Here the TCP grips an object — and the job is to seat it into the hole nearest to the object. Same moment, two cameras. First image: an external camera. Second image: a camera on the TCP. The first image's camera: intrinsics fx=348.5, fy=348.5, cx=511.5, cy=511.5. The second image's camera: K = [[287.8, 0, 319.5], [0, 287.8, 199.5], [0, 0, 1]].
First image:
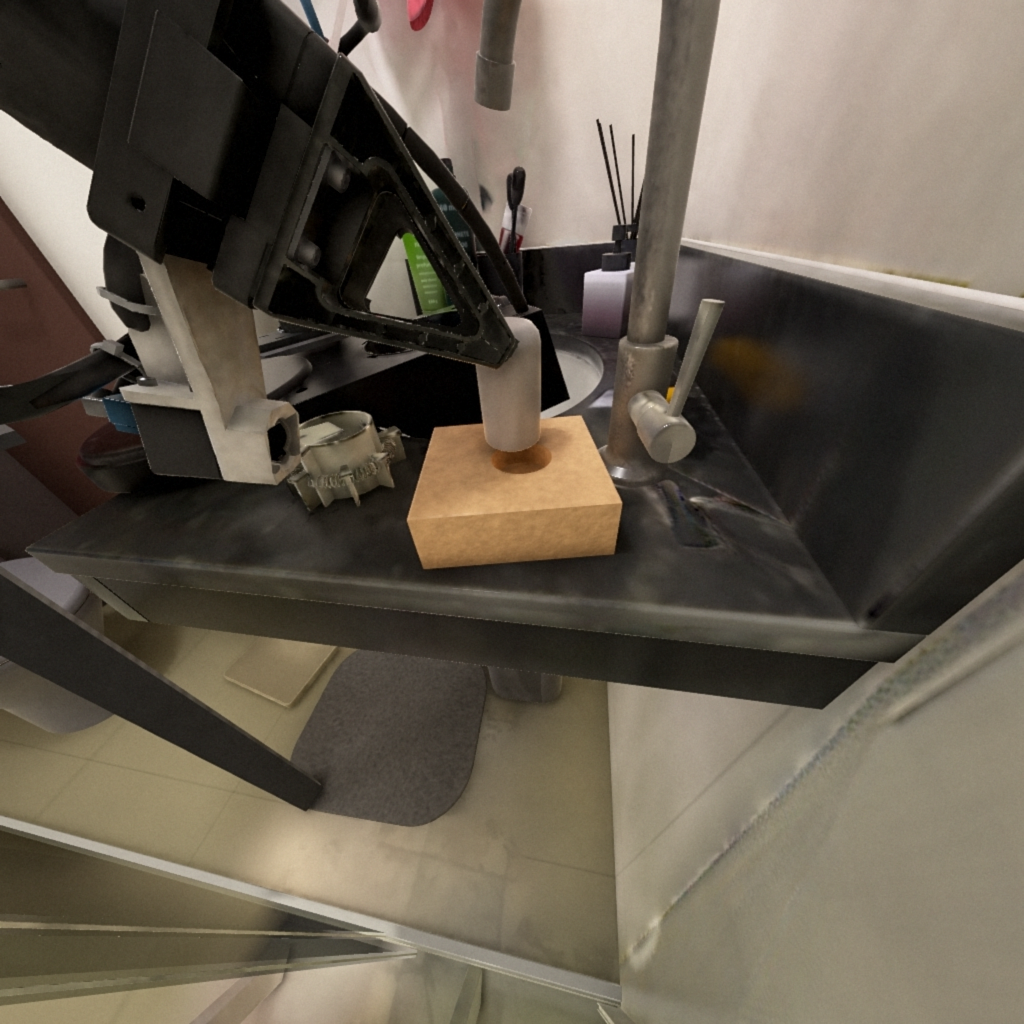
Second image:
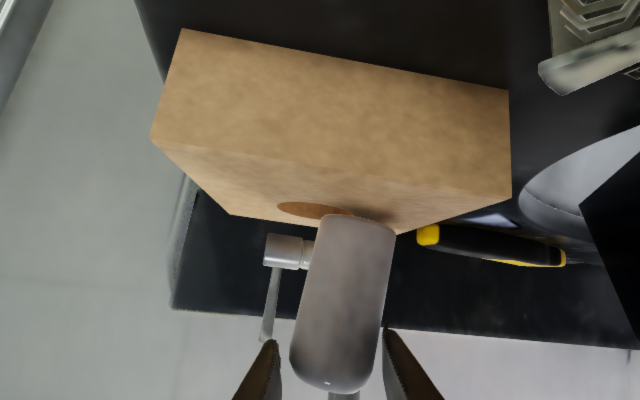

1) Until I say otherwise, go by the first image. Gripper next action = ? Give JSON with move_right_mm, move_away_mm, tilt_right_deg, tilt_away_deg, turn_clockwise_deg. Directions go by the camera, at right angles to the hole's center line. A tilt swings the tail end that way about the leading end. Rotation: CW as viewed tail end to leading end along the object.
{"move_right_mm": 3.6, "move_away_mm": -16.7, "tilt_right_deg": -1, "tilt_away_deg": 6, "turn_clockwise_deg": 0}
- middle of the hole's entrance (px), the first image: (521, 457)
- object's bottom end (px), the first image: (512, 436)
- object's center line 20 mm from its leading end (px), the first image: (510, 401)
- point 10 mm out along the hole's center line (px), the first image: (520, 438)
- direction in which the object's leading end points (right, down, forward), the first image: [0.06, 0.70, 0.71]
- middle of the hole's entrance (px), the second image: (314, 212)
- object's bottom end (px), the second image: (358, 224)
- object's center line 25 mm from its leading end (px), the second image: (344, 291)
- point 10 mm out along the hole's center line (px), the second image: (311, 237)
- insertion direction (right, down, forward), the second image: [0.13, -0.96, 0.25]
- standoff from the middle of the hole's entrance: 2.7 mm
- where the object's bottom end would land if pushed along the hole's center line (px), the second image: (359, 217)
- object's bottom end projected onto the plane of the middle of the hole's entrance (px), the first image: (513, 441)
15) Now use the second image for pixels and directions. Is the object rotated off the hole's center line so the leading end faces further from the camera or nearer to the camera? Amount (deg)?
0.3° further
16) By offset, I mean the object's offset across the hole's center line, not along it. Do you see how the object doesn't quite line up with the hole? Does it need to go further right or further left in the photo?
It needs to go further left.
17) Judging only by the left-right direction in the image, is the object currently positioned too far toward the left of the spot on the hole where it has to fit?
No
